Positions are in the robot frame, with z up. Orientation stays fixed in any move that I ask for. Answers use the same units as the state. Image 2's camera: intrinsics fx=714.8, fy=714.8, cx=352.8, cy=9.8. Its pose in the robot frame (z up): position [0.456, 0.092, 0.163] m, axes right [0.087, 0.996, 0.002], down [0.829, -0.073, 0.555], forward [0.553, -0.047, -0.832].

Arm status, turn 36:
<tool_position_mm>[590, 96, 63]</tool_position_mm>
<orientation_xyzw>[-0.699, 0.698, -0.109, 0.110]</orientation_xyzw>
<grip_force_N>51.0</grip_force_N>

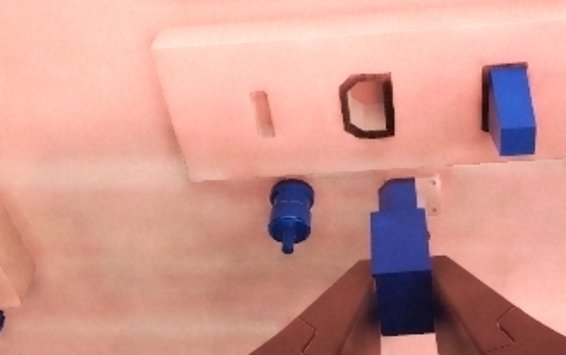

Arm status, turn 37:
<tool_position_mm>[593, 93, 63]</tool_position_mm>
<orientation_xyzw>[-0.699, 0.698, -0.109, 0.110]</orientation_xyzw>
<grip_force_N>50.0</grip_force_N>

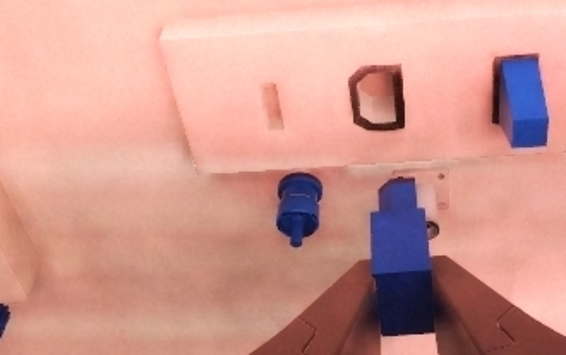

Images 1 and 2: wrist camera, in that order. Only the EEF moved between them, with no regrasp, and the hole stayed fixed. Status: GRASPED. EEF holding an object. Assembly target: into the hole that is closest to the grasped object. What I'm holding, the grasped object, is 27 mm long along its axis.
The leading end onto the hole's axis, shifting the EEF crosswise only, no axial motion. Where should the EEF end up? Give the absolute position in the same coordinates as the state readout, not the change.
[587, 89, 63]
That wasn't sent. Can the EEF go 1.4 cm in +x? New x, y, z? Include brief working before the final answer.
Now at [593, 93, 63]
Move by [14, 0, 0]
x: 593 + 14 = 607
y: 93 + 0 = 93
z: 63 + 0 = 63
So: [607, 93, 63]
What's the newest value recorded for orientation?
[-0.699, 0.698, -0.109, 0.110]
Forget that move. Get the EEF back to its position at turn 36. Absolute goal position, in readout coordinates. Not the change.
[590, 96, 63]
